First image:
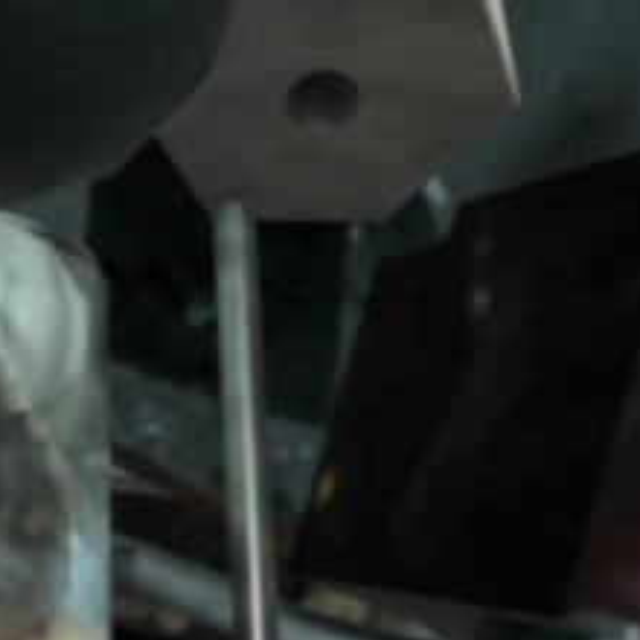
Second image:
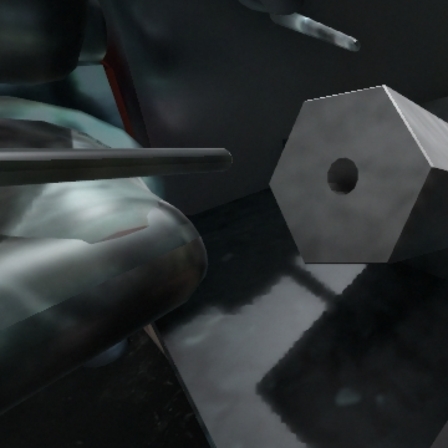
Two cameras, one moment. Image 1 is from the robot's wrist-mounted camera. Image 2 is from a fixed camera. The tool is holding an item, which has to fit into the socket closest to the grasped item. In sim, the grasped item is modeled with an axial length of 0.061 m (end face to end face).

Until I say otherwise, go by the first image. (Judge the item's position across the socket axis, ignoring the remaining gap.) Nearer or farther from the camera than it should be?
nearer
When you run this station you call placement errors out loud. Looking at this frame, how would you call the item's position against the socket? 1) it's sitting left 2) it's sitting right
1
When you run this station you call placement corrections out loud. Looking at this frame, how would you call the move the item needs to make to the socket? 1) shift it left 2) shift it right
2
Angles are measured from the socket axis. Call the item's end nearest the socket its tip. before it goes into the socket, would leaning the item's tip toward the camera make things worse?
yes
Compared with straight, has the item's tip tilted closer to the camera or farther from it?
Closer to the camera.
